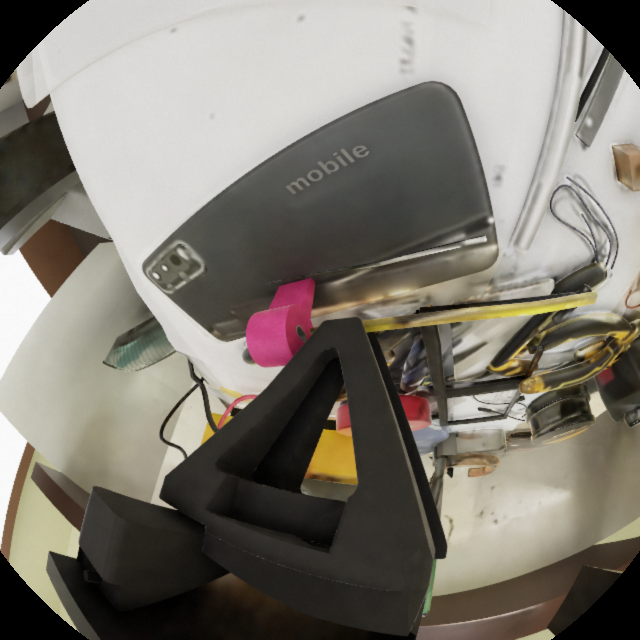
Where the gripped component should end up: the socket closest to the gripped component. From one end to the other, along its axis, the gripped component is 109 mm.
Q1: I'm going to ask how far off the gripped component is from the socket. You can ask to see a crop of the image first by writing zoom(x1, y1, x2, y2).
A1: zoom(270, 290, 370, 390)
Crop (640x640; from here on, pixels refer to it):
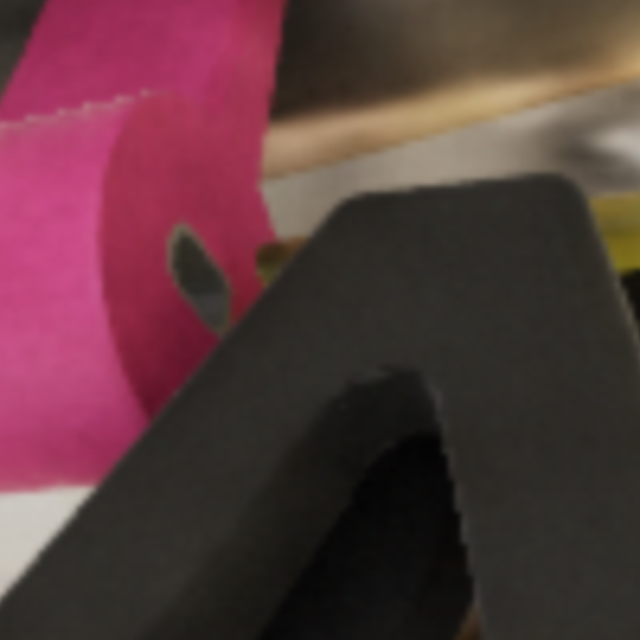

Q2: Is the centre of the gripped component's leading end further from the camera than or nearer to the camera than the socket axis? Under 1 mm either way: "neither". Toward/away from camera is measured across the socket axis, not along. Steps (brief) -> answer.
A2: Leading end at x=268, y=277, socket at x=201, y=280
Gap along the axis ≈ 1.5 mm
Pushed straight in, it lands at x=247, y=280
Its miss has a component of 45.8 px further from the camera
Scale that way ≈ 7.79 px/mm
Offset = 45.8 / 7.79 = 5.9 mm
Answer: Further

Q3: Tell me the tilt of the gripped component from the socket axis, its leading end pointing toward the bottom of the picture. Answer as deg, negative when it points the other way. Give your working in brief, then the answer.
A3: Leading end at x=268, y=277
20 mm back along its center line: x=589, y=241
If it were straight, that would be at x=588, y=226
The difference has a component of 14.9 px toward the bottom of the picture
At about 17.95 px/mm, that's 14.9 / 17.95 = 0.8 mm
Its rear end leans asin(0.8 / 20) = 2° that way, so its leading end points toward the top of the picture
Answer: -2

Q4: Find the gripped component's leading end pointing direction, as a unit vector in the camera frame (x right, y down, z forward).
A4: [-0.90, 0.12, 0.42]

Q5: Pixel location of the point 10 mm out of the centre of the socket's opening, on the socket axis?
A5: x=360, y=255

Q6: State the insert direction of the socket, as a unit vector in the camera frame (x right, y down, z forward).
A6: [-0.90, 0.16, 0.40]
